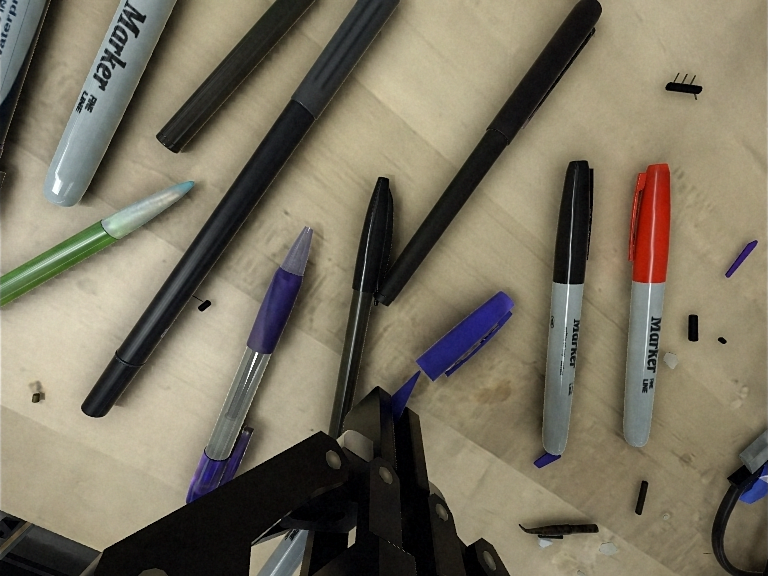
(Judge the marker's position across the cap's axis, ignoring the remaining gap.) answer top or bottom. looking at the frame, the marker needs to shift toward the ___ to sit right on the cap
bottom
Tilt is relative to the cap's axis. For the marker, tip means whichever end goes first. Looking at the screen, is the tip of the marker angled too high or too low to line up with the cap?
Too high
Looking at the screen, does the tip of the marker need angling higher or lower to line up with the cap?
Lower
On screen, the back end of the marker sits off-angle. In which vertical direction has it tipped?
Down
